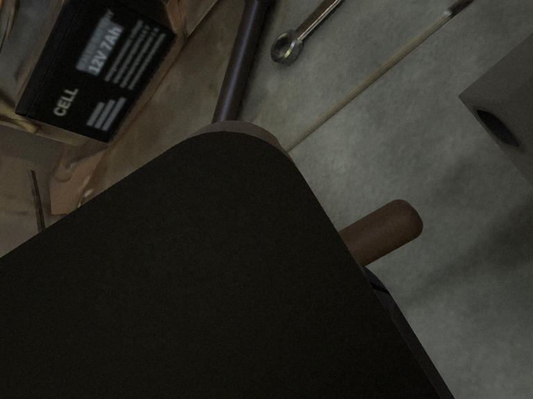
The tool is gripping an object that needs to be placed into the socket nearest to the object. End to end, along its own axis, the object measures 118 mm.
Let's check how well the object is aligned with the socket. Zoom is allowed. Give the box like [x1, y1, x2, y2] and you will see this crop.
[223, 0, 533, 310]
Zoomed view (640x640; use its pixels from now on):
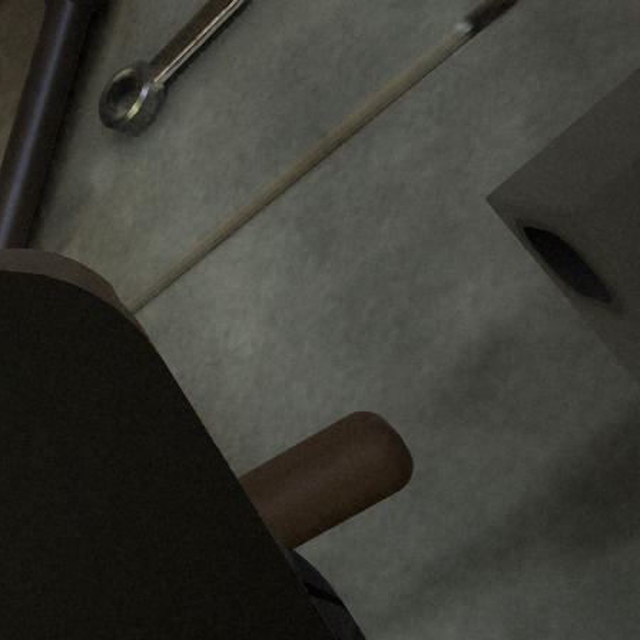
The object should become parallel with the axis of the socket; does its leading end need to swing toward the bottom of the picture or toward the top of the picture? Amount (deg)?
Up, 10°
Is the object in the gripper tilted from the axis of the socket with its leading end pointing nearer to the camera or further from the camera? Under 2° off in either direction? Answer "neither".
Further
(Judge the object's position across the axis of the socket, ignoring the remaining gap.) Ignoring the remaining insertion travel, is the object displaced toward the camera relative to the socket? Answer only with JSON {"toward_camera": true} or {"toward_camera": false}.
{"toward_camera": false}
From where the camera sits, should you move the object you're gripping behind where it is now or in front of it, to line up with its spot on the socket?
In front
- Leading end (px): [399, 437]
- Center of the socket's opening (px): [566, 264]
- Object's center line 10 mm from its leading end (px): [332, 474]
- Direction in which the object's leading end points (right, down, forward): [0.84, -0.51, -0.17]
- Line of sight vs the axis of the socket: 78°
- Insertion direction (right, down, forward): [0.73, -0.65, -0.22]
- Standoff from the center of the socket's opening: 29.4 mm
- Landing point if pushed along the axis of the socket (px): [585, 288]
